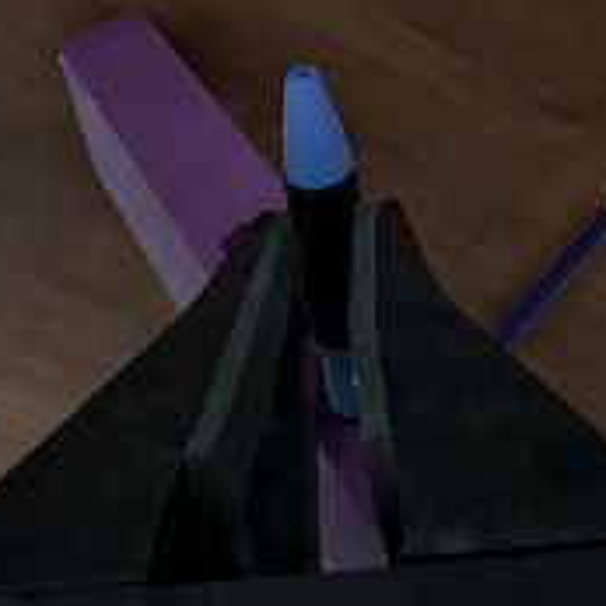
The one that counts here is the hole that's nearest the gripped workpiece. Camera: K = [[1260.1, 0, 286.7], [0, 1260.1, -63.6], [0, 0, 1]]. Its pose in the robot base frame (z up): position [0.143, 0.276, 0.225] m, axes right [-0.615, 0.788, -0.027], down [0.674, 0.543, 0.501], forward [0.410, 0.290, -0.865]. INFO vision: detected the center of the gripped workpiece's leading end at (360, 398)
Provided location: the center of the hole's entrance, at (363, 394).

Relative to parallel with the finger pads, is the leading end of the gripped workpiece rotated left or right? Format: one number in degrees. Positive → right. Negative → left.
-0.1

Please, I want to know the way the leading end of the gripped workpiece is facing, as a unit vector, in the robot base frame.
[0.66, 0.73, 0.17]

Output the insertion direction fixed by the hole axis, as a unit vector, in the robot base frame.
[0.67, 0.74, 0.00]

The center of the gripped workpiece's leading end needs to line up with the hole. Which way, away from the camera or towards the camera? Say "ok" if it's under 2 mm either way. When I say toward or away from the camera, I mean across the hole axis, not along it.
Away

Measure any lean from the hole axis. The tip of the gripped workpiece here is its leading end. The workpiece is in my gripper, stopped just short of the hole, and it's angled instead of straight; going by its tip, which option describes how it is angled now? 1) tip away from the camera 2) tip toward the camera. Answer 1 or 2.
2

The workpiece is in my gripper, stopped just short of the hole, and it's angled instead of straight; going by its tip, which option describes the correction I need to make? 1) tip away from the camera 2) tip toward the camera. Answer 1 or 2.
1

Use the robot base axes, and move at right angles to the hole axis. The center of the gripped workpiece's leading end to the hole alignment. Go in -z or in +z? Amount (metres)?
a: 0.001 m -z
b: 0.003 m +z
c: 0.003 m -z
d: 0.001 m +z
c

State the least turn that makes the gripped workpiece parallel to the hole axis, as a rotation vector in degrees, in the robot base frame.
[-7, 6, 0]

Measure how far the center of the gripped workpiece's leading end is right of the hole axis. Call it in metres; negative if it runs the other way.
-0.001
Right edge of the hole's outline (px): (401, 386)
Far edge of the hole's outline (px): (357, 364)
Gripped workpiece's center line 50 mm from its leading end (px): (306, 100)
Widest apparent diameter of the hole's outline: 78 px
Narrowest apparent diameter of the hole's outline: 63 px
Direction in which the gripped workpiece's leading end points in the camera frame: [0.16, 0.93, 0.34]
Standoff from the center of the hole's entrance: 0.002 m
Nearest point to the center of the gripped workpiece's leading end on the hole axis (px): (361, 384)
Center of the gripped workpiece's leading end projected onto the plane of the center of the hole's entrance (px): (362, 409)
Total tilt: 9.5°
